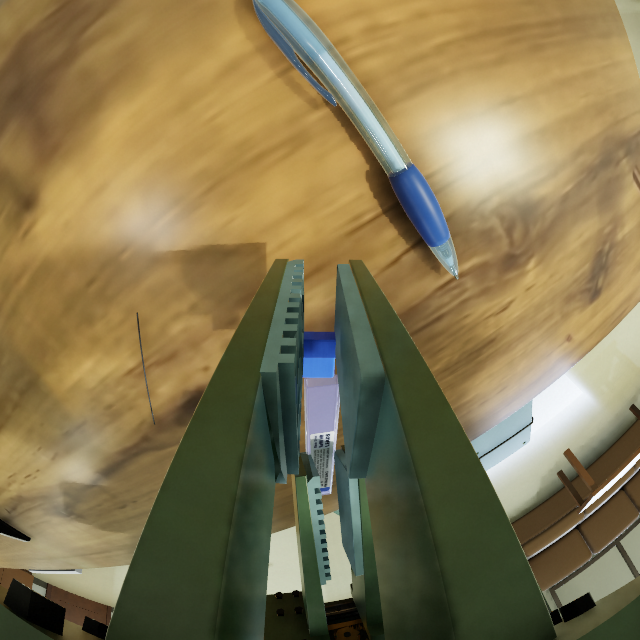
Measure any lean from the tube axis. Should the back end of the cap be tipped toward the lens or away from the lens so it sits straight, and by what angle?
Toward the lens, 4.2°

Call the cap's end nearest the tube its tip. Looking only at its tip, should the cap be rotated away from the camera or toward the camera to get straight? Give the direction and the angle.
Away from the camera, 4.2°

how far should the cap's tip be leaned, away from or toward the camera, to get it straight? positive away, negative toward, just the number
+4.2°

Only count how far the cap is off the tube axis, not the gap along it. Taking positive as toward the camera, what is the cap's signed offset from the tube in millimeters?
+1.7 mm

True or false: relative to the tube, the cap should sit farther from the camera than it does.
True

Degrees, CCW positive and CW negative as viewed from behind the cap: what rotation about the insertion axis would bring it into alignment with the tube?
10.2°

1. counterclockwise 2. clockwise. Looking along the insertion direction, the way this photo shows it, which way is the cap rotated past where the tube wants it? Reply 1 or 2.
2

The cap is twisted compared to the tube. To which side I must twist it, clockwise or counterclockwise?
Counterclockwise

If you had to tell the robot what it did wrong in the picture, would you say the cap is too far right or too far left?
I'd say it's too far left.

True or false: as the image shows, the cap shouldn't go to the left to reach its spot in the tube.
True

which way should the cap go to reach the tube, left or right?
right
